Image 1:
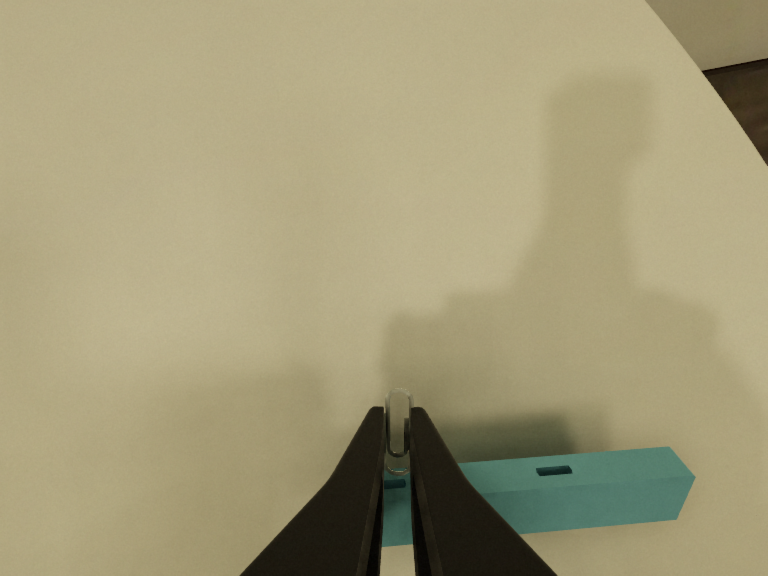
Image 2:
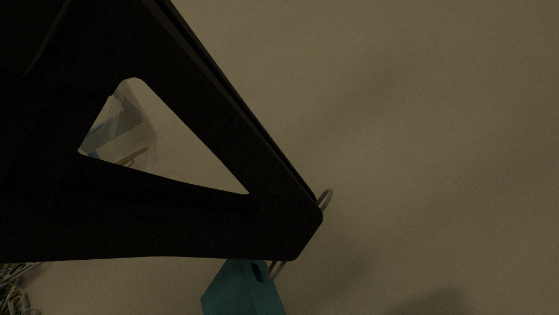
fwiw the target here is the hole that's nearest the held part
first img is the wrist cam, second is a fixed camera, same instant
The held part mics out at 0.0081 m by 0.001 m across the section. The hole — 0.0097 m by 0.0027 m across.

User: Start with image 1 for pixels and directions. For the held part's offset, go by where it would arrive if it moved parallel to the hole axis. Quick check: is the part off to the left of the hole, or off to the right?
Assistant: It's off to the right.

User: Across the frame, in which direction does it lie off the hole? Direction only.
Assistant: right

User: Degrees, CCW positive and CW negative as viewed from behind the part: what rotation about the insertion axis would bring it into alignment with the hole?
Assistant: 11°

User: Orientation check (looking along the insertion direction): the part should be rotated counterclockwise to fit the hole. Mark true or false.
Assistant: True

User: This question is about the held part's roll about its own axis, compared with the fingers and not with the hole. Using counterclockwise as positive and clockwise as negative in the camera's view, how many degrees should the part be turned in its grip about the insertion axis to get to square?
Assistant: +5°

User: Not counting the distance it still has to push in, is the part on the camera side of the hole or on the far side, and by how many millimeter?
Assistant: On the far side, 2.2 mm.

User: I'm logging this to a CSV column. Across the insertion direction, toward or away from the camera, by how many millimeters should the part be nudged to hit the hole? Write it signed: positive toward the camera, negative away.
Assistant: 2.2

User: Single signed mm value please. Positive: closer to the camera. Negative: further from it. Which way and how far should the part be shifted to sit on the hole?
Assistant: 2.2
